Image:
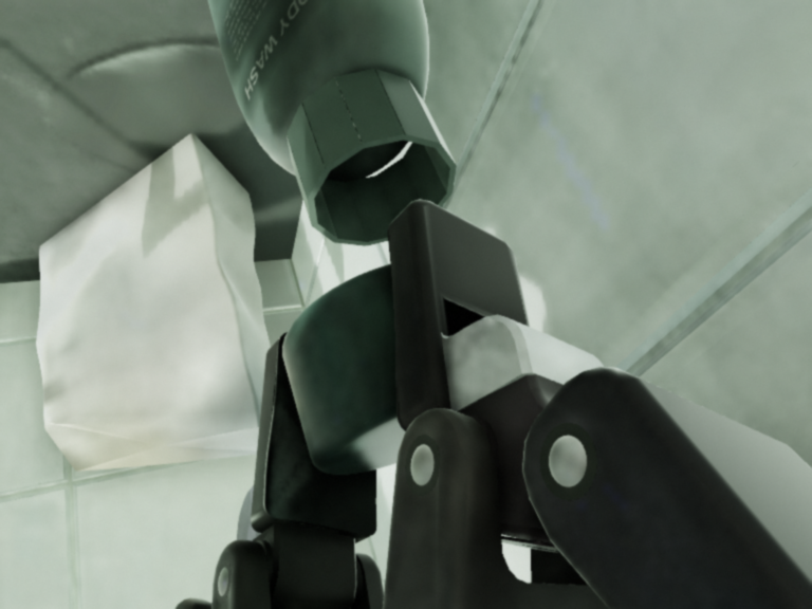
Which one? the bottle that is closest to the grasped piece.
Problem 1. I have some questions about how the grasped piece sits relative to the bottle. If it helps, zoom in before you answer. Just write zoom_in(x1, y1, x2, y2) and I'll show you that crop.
zoom_in(40, 0, 470, 430)
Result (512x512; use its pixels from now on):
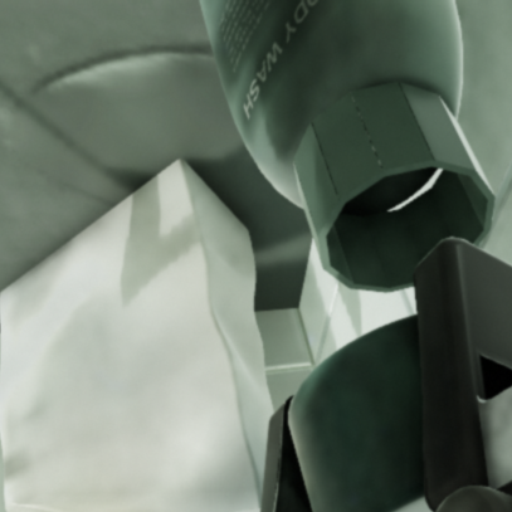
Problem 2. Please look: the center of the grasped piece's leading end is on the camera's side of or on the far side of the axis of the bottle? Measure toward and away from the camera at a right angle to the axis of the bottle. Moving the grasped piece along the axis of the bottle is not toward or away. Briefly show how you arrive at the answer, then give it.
Leading end at (402, 371), bottle at (408, 233)
Gap along the axis ≈ 28.6 mm
Pushed straight on, it lands at (353, 236)
Its miss has a component of 17.2 px towards the camera
Scale that way ≈ 3.76 px/mm
Offset = 17.2 / 3.76 = 4.6 mm
Final answer: camera's side
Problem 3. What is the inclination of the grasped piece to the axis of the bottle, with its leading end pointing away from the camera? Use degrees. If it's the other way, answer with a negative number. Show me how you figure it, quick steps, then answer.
If it were straight, the grasped piece would be seen about 60° from end-on
It's seen about 66° from end-on
Its rear end leans 66 - 60 = 6° away from the camera, so its leading end points towards the camera
Final answer: -6
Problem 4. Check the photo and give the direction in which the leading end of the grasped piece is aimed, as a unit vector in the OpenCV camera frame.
[-0.33, -0.86, 0.40]
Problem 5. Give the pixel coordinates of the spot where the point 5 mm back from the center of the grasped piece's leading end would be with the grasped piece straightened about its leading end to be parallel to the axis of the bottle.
(412, 398)
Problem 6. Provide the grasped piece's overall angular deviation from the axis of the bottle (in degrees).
6
